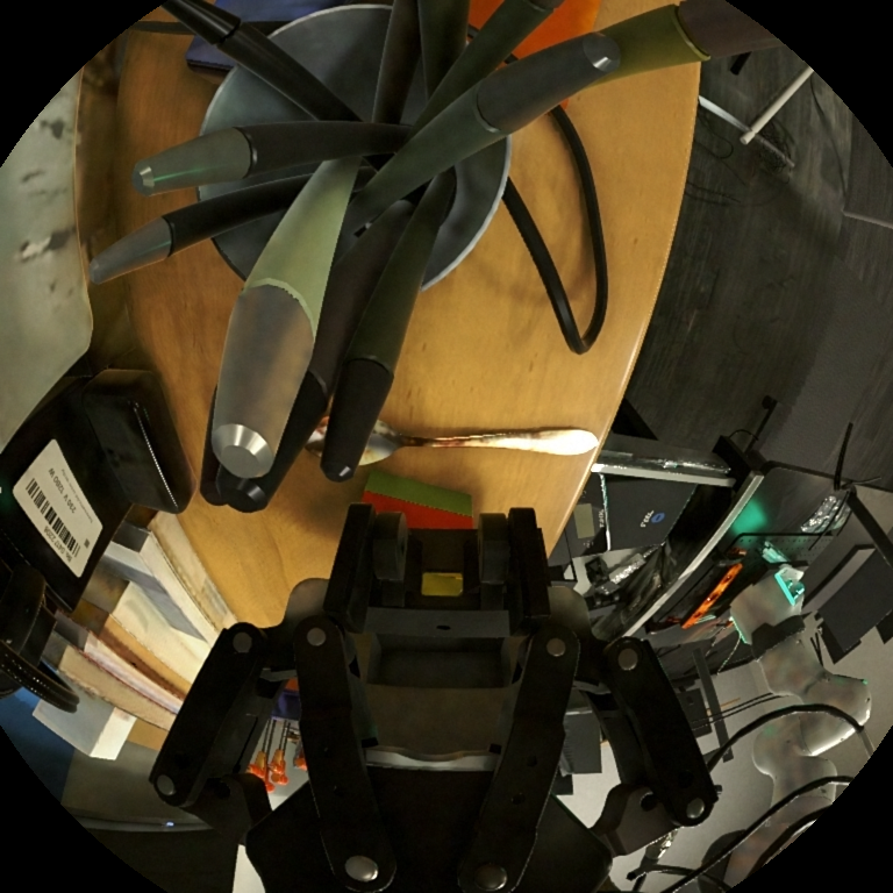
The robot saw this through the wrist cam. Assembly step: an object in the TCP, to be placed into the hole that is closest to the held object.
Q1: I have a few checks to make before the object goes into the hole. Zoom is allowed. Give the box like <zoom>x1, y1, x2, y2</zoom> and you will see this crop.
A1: <zoom>280, 410, 620, 750</zoom>
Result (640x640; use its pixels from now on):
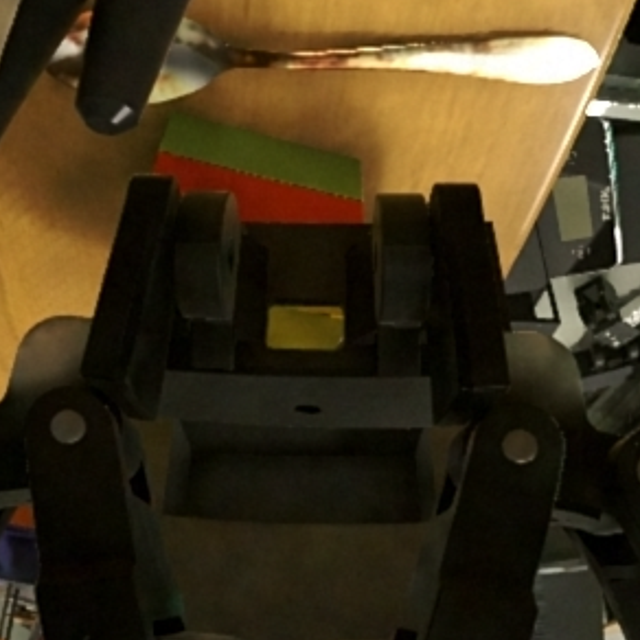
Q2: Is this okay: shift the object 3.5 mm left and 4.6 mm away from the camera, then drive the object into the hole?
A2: Not yet. That move goes the wrong way. Swing the object's rear end 7° away from the camera, pivoting on its leading end. Shift the object 3.5 mm left and 4.6 mm toward the camera. Then slide it straight in.
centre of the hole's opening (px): x=300, y=469
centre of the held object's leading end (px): x=309, y=359
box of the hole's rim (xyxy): [161, 410, 438, 521]
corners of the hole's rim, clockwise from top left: x=175, y=410, x=428, y=414, x=438, y=521, x=161, y=516
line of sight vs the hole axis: 21°
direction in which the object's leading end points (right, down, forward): [0.02, 0.75, 0.67]
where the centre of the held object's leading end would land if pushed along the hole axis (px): x=311, y=454
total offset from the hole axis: 5.8 mm
